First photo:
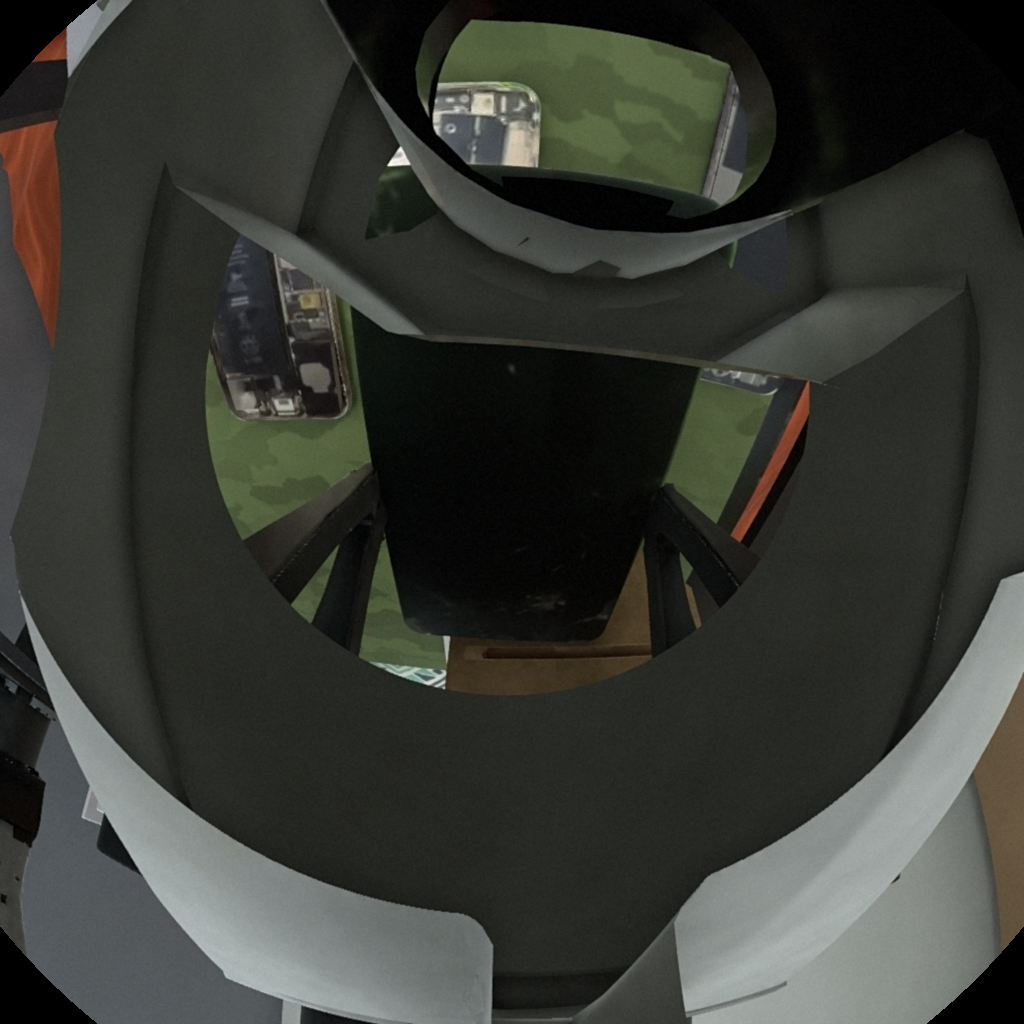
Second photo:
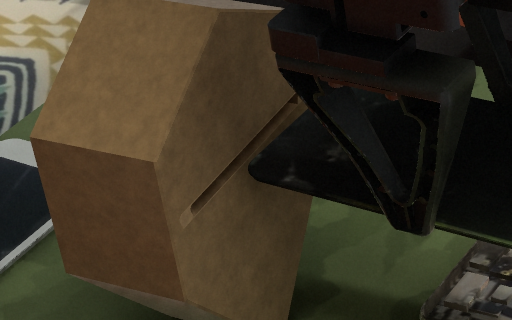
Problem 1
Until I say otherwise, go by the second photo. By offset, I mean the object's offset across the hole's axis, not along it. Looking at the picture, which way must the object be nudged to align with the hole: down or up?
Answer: Down
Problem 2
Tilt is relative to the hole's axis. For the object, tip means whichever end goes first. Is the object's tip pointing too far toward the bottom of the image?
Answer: No
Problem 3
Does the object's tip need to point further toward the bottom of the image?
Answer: Yes
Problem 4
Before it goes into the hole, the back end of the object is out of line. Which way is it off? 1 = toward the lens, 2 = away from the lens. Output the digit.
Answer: 1
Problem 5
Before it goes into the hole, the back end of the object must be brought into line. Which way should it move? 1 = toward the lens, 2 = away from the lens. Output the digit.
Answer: 2
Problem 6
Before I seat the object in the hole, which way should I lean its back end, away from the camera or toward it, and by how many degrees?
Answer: Away from the camera, by 3.8 degrees.
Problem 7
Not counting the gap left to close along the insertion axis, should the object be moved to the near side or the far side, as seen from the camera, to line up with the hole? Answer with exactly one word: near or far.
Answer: near
